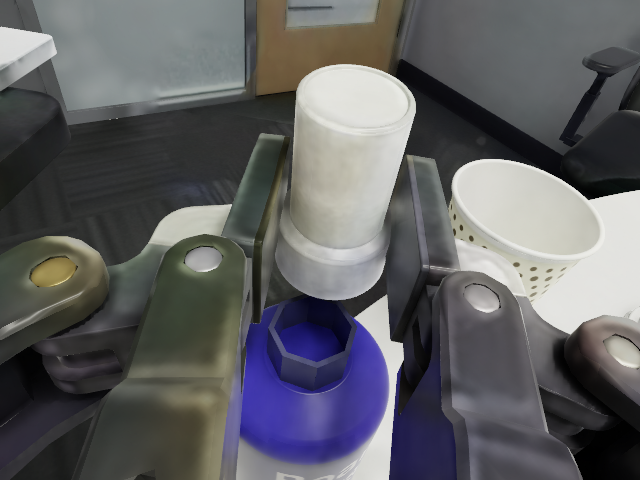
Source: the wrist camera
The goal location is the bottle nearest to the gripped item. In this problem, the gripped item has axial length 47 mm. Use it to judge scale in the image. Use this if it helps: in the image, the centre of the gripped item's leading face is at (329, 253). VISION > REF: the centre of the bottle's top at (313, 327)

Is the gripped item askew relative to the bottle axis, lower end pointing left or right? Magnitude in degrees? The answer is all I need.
right, 1°
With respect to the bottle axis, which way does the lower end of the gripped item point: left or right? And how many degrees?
right, 1°
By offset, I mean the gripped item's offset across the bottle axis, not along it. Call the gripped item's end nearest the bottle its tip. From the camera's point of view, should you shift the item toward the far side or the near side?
The near side
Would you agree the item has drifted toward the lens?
No
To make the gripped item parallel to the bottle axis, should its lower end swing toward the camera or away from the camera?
toward
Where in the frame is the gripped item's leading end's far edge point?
(337, 213)
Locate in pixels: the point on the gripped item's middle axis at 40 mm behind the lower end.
(352, 127)
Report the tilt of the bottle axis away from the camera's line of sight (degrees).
36°
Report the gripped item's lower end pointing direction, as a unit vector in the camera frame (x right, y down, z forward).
[-0.09, 0.62, 0.78]
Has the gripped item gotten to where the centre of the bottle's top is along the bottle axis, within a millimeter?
no
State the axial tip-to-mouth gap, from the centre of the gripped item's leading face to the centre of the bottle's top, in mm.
13 mm
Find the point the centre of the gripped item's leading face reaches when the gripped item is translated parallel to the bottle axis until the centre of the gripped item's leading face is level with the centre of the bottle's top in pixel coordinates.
(323, 286)
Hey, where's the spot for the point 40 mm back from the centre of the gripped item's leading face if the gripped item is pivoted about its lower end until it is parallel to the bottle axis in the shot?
(356, 111)
